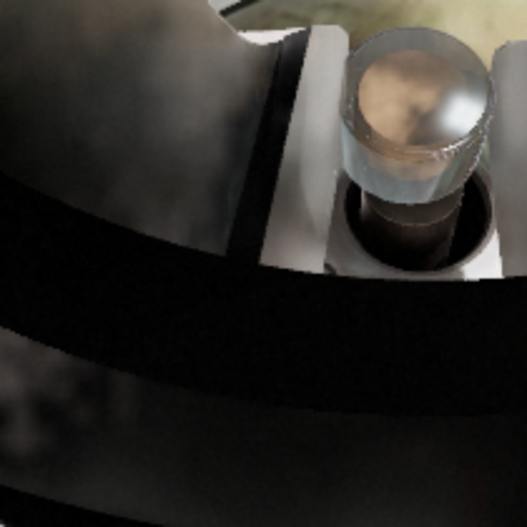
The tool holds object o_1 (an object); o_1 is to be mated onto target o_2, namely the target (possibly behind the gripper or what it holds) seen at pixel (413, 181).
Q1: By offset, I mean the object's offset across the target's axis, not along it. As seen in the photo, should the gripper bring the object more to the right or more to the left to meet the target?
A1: It should bring it more to the right.
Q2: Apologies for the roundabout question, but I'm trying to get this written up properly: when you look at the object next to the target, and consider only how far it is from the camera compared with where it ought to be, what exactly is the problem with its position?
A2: It's too far from the camera
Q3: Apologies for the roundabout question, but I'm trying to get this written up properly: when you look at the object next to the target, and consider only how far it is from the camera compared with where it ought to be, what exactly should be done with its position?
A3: Move it closer to the camera
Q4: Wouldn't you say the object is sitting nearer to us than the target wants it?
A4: No
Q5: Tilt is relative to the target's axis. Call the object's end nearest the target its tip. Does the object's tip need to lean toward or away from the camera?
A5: It needs to lean toward the camera.
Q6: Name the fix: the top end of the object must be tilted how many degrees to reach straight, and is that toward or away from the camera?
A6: 5 degrees away from the camera
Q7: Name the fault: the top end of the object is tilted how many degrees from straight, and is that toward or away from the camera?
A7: 5 degrees toward the camera
